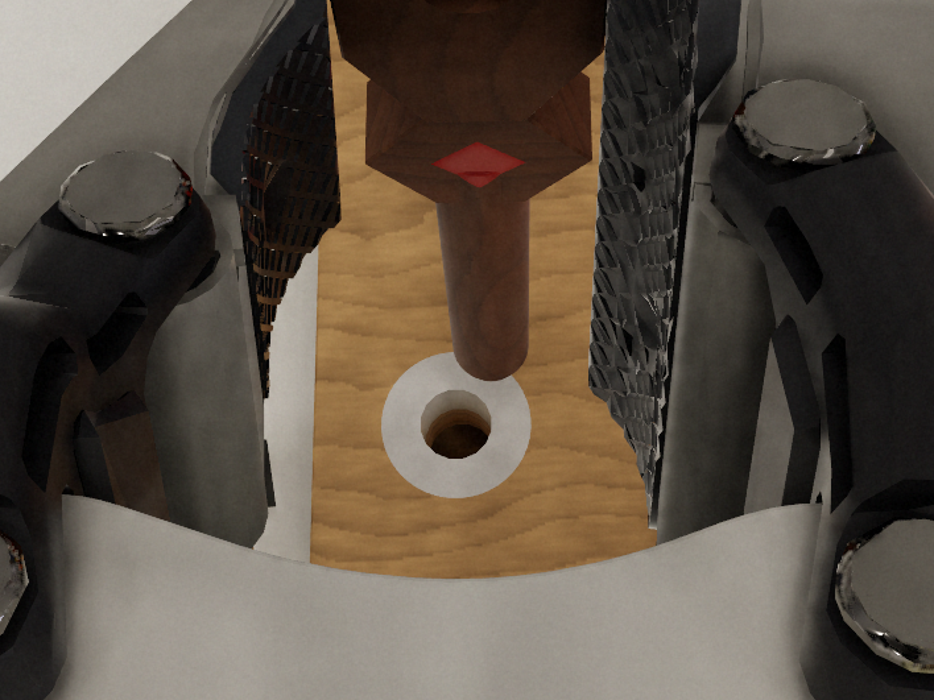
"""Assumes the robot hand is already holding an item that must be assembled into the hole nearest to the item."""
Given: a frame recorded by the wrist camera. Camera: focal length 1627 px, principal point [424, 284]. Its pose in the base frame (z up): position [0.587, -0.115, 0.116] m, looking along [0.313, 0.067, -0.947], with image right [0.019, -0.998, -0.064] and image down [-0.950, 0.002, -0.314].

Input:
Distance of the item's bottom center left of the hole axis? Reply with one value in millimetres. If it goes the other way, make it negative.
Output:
-6.3
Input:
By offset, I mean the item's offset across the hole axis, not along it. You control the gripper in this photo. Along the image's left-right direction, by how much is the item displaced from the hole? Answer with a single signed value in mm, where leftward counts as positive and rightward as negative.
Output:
-6.3 mm
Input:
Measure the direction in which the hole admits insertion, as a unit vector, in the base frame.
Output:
[0.00, 0.00, -1.00]
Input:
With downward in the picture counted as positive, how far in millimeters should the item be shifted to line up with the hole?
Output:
+5.1 mm
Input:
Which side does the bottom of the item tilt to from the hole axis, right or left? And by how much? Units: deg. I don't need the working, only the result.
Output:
0.4° left
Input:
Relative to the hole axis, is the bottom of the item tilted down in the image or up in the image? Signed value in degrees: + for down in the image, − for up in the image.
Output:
3.5
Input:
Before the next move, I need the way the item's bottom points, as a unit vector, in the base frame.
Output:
[-0.06, 0.01, -1.00]
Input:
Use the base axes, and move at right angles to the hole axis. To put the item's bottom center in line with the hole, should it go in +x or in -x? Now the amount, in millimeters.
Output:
5.2 mm -x
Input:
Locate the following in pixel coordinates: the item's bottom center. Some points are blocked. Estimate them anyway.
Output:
[491, 353]
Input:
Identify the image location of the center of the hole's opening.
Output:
[455, 424]
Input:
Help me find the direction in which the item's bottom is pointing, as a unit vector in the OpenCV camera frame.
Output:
[0.06, 0.37, 0.93]
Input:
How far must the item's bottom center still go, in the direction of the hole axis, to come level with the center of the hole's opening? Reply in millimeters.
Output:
Unclear when looking along the axis: roughly 2 to 29 mm. A look from the side would help.
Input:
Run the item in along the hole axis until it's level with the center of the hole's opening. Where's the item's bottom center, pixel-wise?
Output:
[494, 392]
